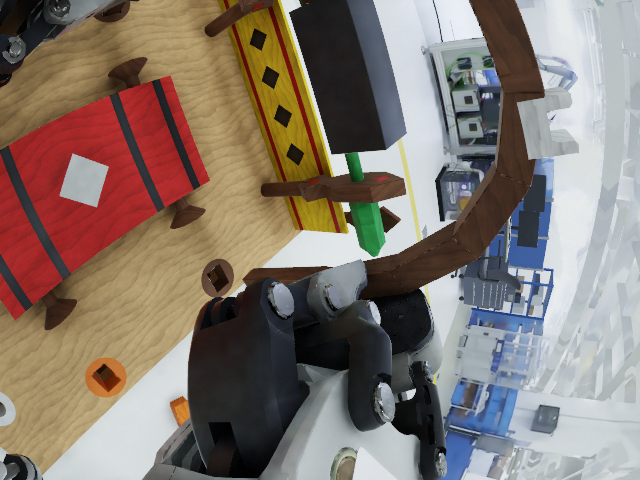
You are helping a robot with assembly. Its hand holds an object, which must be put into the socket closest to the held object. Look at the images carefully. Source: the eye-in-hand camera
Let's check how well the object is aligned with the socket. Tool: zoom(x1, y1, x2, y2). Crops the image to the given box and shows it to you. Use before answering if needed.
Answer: zoom(190, 200, 290, 300)
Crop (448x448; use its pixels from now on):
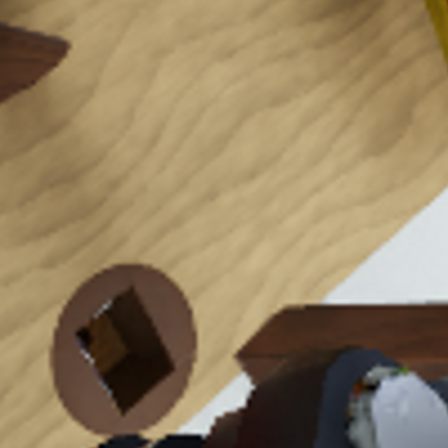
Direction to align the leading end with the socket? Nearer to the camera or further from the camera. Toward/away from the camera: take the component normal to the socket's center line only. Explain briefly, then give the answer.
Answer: Leading end at [273, 370], socket at [126, 351]
Gap along the axis ≈ 31.3 mm
Pushed straight in, it lands at [150, 333]
Its miss has a component of 18.1 px further from the camera
Scale that way ≈ 5.1 px/mm
Offset = 18.1 / 5.1 = 3.5 mm
Final answer: Nearer
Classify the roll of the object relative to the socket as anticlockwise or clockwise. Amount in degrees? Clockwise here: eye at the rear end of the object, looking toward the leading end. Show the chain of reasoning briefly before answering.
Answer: Across its leading end, its midline runs from [248, 333] to [298, 405]
Matched to the socket, that would run from [250, 331] to [296, 407]
So it's rolled about 4° anticlockwise
Final answer: Anticlockwise, 4°
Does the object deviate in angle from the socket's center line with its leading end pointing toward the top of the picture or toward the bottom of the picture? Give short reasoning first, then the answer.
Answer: Leading end at [273, 370]
10 mm back along its center line: [318, 371]
If it were straight, that would be at [320, 383]
The difference has a component of 10.7 px toward the top of the picture
At about 7.28 px/mm, that's 10.7 / 7.28 = 1.5 mm
Its rear end leans asin(1.5 / 10) = 9° that way, so its leading end points toward the bottom of the picture
Final answer: Down
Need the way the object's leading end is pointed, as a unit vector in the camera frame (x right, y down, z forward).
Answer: [-0.77, 0.09, 0.63]
